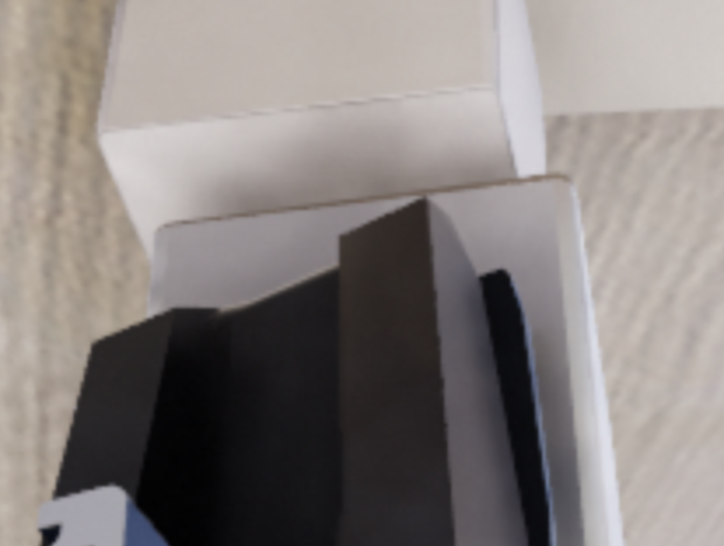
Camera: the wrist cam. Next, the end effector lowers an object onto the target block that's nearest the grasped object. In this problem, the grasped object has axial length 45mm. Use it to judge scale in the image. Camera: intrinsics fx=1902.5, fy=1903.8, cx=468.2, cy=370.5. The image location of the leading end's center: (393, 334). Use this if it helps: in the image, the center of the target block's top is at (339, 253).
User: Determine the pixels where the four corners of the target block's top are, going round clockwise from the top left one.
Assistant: (90, 130), (501, 78), (555, 360), (206, 397)

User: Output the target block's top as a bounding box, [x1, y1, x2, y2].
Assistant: [90, 78, 555, 397]

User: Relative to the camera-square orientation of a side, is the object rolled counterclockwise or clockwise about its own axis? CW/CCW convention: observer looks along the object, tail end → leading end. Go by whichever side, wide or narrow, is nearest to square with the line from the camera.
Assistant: Counterclockwise

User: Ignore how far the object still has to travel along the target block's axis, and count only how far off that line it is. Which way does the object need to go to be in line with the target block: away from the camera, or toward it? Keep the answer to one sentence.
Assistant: It needs to go toward the camera.

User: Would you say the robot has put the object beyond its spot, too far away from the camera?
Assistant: Yes

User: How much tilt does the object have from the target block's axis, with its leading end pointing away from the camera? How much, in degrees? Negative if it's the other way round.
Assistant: 1

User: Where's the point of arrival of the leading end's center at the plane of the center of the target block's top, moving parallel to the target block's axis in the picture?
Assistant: (394, 286)

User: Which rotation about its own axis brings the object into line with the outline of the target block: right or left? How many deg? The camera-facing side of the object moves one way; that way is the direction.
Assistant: Left, 1°

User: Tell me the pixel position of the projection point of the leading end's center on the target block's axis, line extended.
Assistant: (337, 301)

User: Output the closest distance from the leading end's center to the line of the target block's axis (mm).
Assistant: 5.5 mm
